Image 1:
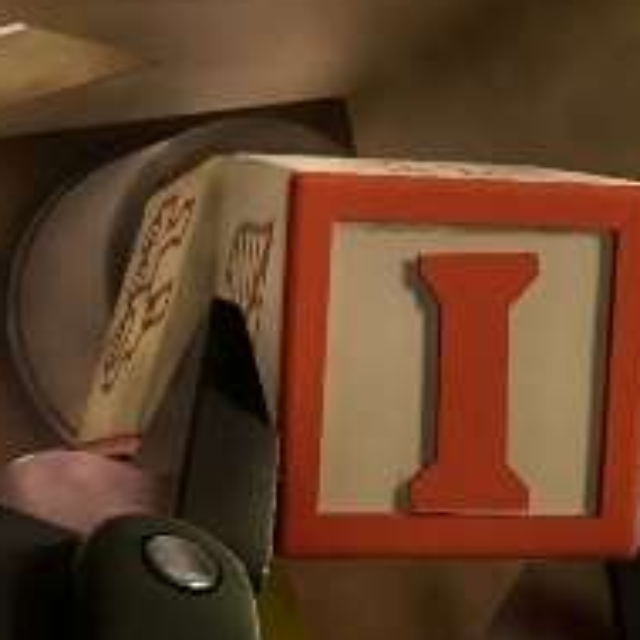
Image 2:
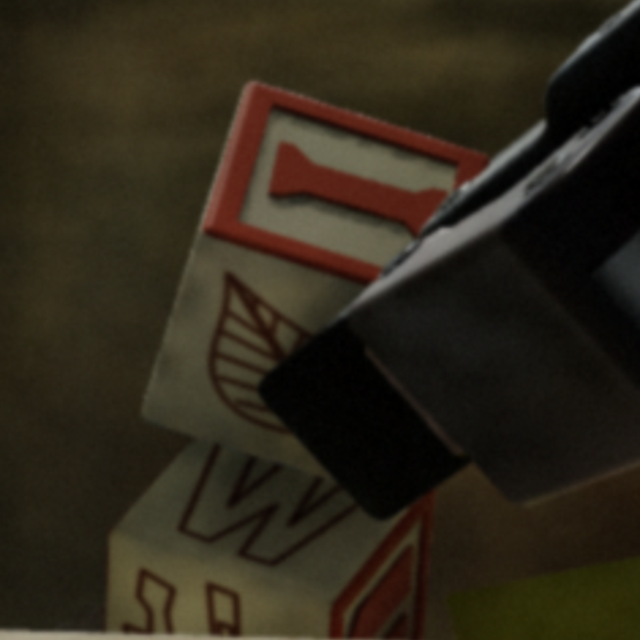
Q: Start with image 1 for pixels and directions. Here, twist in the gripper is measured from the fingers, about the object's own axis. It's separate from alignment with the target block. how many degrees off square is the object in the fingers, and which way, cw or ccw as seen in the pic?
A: 21° ccw
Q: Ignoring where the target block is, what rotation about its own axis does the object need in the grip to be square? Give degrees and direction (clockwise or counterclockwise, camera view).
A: 21° clockwise
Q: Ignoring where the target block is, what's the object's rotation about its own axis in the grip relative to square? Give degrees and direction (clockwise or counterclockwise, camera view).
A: 21° counterclockwise
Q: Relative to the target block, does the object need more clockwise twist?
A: Yes.
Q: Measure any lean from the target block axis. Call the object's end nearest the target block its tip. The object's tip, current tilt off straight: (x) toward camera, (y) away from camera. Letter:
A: y
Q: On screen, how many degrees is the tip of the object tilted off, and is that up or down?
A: 11°, up
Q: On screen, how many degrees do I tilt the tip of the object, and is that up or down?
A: 11°, down
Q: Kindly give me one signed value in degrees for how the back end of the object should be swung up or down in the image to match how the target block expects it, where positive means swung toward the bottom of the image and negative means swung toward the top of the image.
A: -11°
